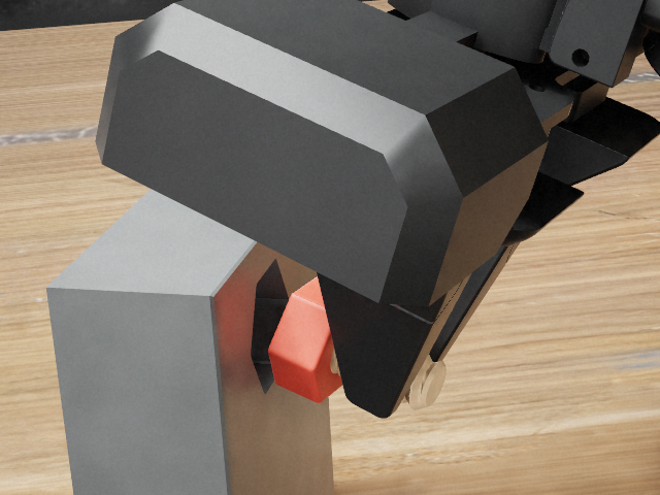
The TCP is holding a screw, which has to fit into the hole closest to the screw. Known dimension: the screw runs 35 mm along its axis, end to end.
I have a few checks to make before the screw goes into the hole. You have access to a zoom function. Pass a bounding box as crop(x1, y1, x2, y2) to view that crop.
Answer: crop(180, 120, 520, 460)
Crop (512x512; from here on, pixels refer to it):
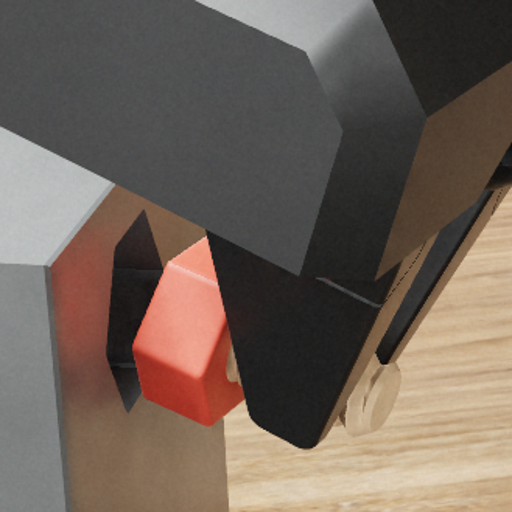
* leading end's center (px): [176, 313]
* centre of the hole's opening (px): [135, 310]
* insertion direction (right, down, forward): [-0.97, -0.04, 0.25]
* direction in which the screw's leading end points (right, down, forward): [-0.86, -0.35, 0.37]
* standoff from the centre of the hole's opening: 6.4 mm
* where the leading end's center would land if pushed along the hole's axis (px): [135, 311]
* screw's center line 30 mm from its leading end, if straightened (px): [373, 324]

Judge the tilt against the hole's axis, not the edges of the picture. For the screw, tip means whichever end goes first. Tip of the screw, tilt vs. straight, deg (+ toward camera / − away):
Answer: -8°

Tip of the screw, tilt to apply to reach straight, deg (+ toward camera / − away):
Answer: 8°

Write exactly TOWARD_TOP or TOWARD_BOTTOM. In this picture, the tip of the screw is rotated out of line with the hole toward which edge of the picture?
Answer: TOWARD_TOP

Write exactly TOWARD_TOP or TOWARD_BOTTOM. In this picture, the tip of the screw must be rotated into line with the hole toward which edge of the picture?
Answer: TOWARD_BOTTOM
